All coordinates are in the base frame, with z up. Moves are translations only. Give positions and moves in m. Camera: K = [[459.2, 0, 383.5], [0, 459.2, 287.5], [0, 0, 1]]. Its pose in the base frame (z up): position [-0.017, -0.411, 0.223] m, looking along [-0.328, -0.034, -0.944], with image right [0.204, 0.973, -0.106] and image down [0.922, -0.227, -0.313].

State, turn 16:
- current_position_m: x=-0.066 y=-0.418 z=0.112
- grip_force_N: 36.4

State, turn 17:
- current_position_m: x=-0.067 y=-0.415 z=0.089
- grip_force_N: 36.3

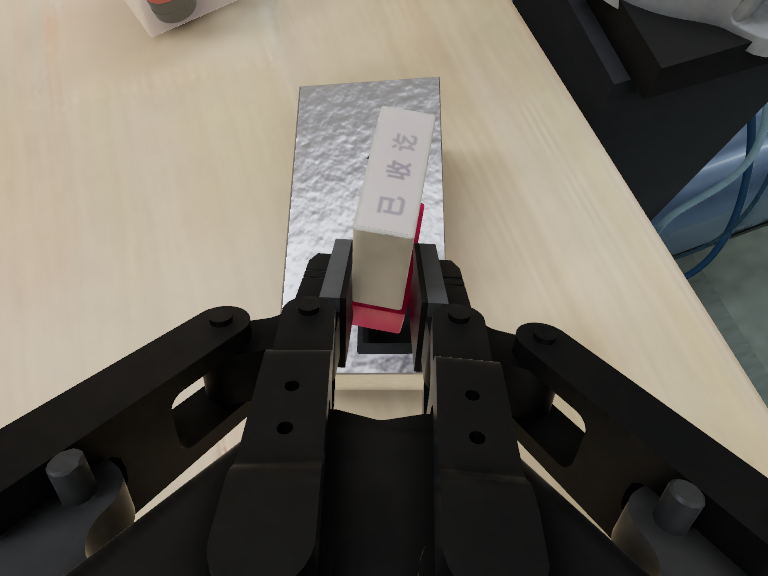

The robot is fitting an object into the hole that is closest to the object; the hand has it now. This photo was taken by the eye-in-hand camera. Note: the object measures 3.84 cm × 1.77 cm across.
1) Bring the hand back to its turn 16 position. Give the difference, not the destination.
x=0.001 y=-0.003 z=0.023
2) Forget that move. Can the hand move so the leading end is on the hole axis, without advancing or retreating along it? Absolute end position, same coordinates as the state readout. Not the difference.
x=-0.067 y=-0.415 z=0.089
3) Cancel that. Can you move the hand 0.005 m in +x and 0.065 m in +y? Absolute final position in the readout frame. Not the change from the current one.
x=-0.062 y=-0.350 z=0.089
